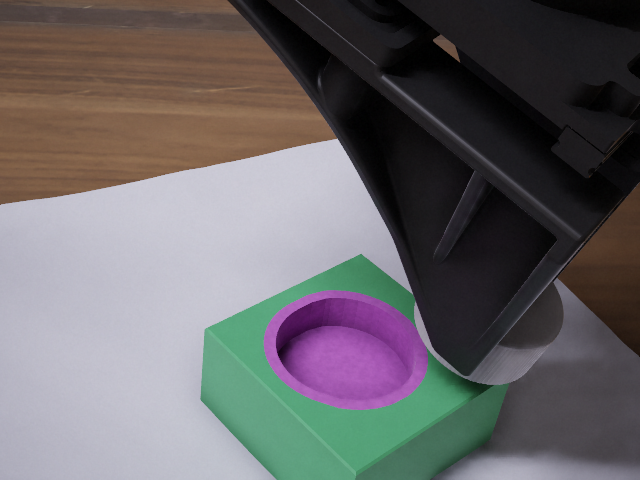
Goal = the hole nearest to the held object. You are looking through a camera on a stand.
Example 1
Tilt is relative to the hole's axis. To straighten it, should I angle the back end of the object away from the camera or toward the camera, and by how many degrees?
Away from the camera, 8 degrees
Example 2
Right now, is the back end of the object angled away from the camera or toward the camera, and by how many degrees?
Toward the camera, 8 degrees
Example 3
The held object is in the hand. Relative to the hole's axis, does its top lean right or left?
right
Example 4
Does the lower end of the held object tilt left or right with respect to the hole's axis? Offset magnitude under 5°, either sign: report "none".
left
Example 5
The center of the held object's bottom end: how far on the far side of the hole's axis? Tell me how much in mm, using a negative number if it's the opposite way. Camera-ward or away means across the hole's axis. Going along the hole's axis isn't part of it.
10
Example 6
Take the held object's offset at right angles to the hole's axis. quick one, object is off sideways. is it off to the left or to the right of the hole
to the right
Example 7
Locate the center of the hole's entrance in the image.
(346, 346)
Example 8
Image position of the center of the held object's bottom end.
(477, 329)
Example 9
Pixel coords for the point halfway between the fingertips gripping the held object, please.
(482, 324)
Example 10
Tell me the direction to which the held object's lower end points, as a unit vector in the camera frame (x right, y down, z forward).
[-0.31, 0.62, 0.72]
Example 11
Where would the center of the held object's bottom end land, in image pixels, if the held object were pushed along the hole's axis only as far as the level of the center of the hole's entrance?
(470, 352)
